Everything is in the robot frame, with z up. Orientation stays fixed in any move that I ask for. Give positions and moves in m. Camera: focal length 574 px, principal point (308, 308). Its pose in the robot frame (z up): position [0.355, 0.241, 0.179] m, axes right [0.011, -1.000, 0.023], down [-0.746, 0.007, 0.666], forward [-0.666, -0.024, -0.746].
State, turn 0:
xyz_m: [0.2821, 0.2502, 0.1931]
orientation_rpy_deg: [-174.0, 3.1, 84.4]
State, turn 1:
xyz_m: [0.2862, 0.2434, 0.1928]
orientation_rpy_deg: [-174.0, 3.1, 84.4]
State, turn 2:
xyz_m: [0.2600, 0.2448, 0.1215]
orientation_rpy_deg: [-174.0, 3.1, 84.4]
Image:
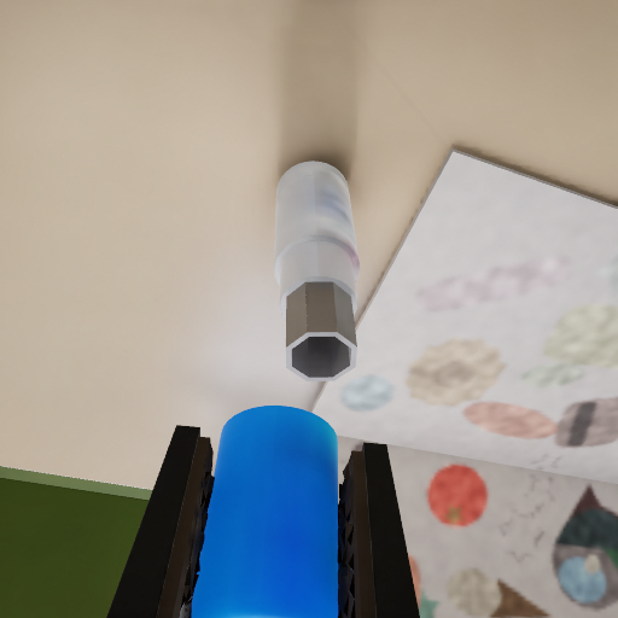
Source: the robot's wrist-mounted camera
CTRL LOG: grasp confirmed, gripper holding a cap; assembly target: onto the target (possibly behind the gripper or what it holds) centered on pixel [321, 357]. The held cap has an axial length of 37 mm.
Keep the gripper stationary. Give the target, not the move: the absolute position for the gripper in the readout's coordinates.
[0.2600, 0.2448, 0.1215]
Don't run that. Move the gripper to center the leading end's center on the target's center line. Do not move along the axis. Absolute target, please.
[0.2540, 0.2349, 0.1215]
